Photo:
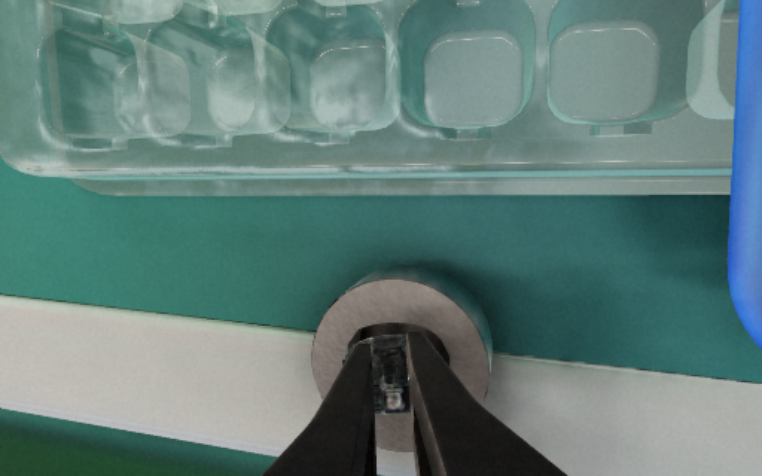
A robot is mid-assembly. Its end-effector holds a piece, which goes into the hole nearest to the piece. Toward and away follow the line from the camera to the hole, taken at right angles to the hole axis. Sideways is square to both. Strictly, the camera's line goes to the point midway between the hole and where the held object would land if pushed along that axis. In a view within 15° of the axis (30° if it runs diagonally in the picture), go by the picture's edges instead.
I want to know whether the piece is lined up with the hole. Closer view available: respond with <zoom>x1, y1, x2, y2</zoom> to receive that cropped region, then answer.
<zoom>280, 250, 500, 470</zoom>
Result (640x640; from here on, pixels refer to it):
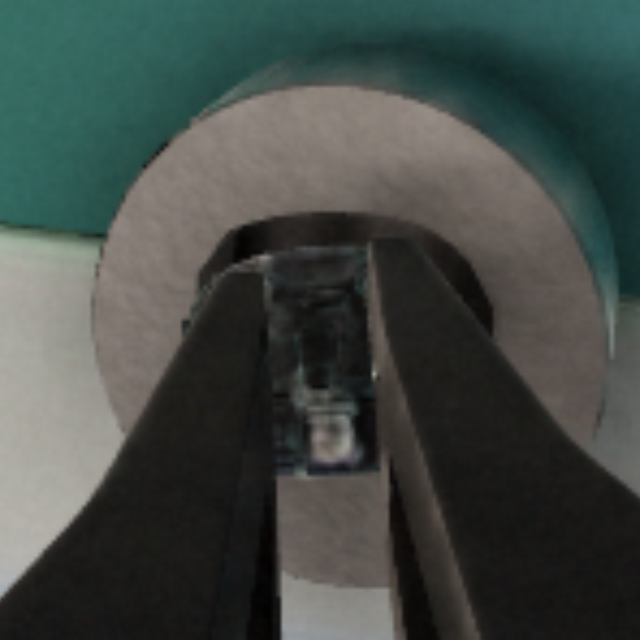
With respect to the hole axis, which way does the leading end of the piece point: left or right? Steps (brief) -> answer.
Leading end at (324, 361)
20 mm back along its center line: (334, 501)
If it were straight, that would be at (265, 467)
The difference has a component of 77.4 px right
At about 14.25 px/mm, that's 77.4 / 14.25 = 5.4 mm
Its tail end leans asin(5.4 / 20) = 16° that way, so its leading end points left
=> left
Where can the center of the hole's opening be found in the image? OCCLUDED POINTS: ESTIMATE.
(339, 341)
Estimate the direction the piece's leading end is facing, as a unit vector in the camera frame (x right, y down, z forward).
[-0.02, -0.25, 0.97]
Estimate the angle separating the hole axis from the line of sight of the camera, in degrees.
24
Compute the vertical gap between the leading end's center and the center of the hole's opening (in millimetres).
4.1
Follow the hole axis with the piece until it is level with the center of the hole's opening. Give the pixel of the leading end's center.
(334, 343)
